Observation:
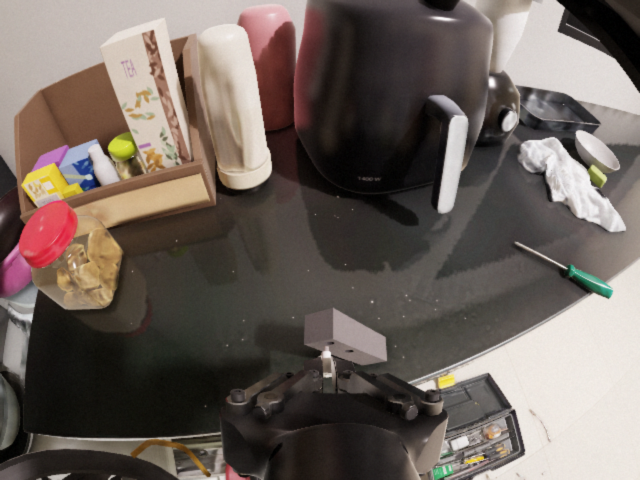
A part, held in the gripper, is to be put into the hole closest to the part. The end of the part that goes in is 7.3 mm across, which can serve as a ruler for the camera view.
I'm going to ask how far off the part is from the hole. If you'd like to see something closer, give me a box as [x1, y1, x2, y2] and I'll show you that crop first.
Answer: [270, 310, 370, 410]
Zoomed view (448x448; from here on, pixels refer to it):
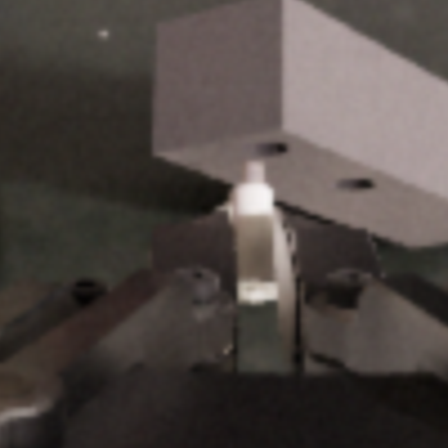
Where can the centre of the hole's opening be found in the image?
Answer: (264,148)
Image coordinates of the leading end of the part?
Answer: (251,163)
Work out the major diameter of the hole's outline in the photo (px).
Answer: 50 px
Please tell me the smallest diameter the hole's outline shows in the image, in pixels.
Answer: 14 px
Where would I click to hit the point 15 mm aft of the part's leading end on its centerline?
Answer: (252,244)
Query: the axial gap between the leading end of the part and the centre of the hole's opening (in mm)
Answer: 2.7 mm
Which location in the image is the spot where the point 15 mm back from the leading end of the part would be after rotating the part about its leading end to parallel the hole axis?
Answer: (250,248)
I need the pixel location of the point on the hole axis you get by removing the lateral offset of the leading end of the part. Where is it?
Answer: (264,163)
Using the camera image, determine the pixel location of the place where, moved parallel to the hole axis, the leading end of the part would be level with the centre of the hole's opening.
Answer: (252,148)
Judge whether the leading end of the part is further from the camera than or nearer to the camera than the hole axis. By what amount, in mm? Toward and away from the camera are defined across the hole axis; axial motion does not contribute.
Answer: Hard to tell from this view: somewhere between 2.0 mm nearer and 9.0 mm further. I'd look again from closer, or from another side.
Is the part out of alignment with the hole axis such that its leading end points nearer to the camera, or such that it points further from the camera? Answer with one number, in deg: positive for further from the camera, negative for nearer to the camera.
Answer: 8
